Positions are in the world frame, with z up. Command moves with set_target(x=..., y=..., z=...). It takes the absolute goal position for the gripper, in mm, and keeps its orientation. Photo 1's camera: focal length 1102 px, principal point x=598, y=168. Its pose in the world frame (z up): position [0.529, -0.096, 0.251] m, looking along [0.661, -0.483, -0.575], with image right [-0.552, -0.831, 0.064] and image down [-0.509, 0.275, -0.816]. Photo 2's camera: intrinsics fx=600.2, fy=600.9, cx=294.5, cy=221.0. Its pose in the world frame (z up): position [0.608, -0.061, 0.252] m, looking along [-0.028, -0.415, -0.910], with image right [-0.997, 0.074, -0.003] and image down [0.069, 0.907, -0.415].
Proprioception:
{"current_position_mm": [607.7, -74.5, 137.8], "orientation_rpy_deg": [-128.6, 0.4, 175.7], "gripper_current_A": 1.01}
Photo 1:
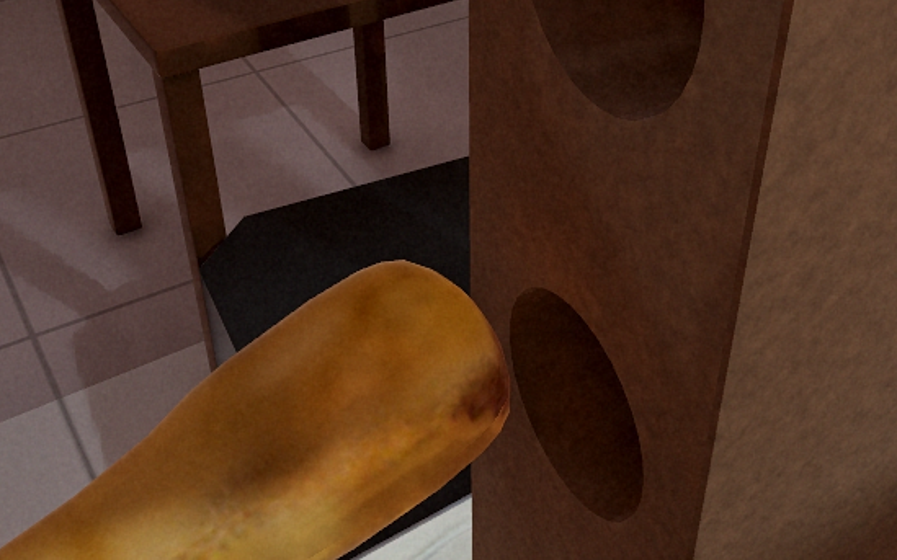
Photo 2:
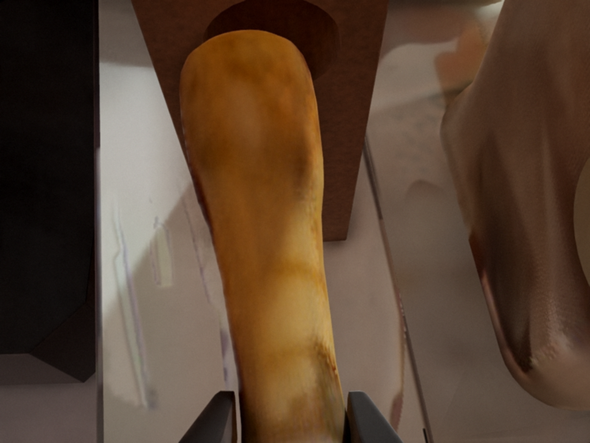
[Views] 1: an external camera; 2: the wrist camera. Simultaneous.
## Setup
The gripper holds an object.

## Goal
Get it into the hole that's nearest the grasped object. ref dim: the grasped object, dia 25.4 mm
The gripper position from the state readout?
[607.7, -74.5, 137.8]

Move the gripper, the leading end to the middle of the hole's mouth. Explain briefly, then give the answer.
Now at [607.7, -74.5, 137.8]
Move by [-6.3, -9.8, -13.5]
x: 607.7 - 6.3 = 601.4
y: -74.5 - 9.8 = -84.3
z: 137.8 - 13.5 = 124.3
Final answer: set_target(x=601.4, y=-84.3, z=124.3)

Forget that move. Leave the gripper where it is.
set_target(x=607.7, y=-74.5, z=137.8)
